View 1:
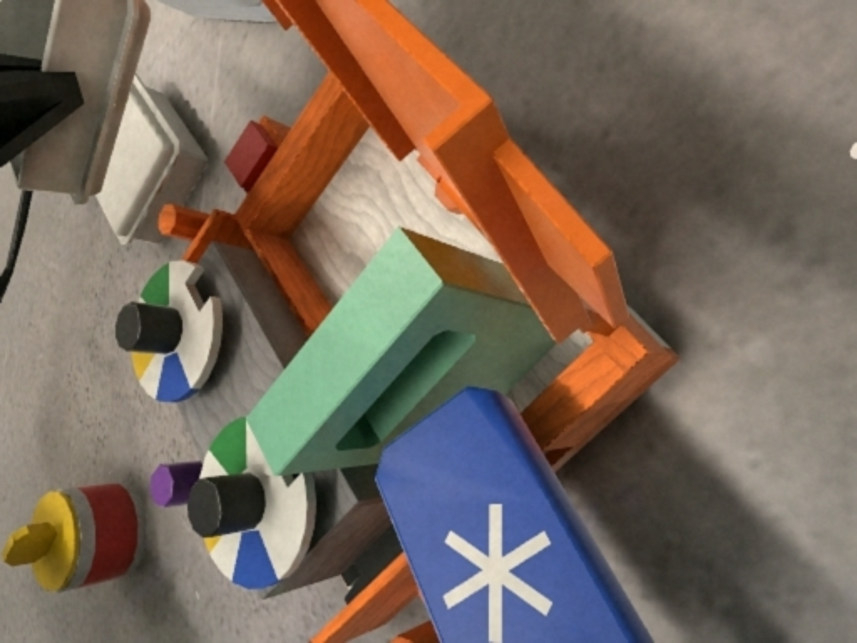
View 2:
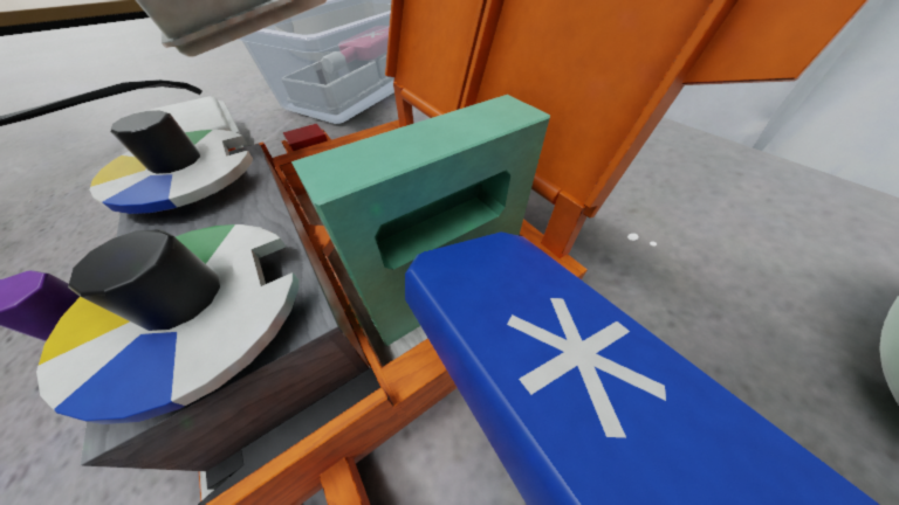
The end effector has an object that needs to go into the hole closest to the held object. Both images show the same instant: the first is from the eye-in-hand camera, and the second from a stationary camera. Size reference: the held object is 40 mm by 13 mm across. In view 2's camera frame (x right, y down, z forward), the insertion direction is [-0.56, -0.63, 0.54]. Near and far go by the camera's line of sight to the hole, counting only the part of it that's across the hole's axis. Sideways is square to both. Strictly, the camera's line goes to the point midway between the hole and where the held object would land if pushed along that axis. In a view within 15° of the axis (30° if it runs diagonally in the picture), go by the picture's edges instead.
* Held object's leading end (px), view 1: [433, 420]
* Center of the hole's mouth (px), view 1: [405, 393]
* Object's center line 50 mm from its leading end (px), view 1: [524, 606]
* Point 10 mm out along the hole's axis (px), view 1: [425, 424]
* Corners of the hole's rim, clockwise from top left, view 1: [439, 328], [480, 335], [376, 447], [329, 451]
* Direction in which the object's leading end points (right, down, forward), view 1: [-0.39, -0.72, 0.57]
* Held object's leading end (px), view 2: [458, 255]
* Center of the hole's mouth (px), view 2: [450, 219]
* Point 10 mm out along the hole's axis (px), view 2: [470, 240]
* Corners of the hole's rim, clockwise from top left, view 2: [372, 228], [512, 167], [503, 213], [386, 273]
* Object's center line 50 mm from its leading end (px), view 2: [602, 408]
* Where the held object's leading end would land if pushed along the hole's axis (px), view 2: [445, 240]
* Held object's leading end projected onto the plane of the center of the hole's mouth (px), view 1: [418, 398]
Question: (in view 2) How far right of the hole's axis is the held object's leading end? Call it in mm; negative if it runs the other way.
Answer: -5
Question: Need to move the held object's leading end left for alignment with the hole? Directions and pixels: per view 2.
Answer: No
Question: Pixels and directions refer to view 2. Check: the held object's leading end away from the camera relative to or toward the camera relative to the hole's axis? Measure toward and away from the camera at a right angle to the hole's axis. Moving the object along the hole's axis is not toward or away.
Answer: Away
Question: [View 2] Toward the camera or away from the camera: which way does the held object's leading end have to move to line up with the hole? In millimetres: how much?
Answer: Toward, 6 mm
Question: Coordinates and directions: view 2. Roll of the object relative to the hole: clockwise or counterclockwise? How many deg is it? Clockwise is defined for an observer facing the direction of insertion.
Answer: Clockwise, 12°
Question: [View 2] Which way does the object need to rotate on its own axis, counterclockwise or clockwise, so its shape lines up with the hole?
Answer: Counterclockwise
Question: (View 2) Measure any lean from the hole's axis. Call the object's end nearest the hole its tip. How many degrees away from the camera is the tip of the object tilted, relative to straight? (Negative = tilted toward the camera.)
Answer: 9°
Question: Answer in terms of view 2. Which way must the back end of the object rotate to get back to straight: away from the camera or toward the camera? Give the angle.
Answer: Away from the camera, 9°
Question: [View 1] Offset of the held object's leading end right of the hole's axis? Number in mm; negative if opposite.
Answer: 2
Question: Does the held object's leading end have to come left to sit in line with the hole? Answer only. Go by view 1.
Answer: Yes
